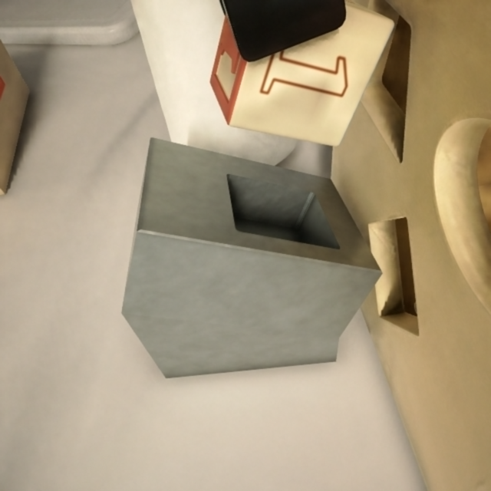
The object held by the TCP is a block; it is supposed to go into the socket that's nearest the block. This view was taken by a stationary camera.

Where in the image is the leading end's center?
x=270, y=114
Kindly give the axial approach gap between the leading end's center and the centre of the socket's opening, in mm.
34.1 mm
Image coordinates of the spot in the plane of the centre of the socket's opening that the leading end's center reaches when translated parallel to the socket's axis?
x=234, y=216
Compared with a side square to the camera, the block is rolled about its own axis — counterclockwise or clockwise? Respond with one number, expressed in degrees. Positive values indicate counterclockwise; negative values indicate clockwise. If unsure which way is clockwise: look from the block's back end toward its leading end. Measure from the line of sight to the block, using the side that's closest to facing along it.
21.2
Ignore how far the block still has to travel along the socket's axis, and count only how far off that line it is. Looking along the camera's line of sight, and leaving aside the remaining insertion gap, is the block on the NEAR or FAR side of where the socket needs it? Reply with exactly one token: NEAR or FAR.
NEAR
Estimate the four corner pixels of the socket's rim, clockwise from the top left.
x=226, y=173, x=314, y=192, x=341, y=249, x=235, y=230
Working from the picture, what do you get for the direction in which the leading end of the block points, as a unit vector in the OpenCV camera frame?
[-0.27, 0.77, 0.58]
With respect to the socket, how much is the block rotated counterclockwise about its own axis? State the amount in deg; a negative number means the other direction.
5.4
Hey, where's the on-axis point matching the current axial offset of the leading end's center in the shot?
x=319, y=116
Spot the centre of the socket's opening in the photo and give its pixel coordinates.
x=280, y=209
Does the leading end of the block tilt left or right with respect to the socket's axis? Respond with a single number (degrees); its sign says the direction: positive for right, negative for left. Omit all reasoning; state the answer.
1.3
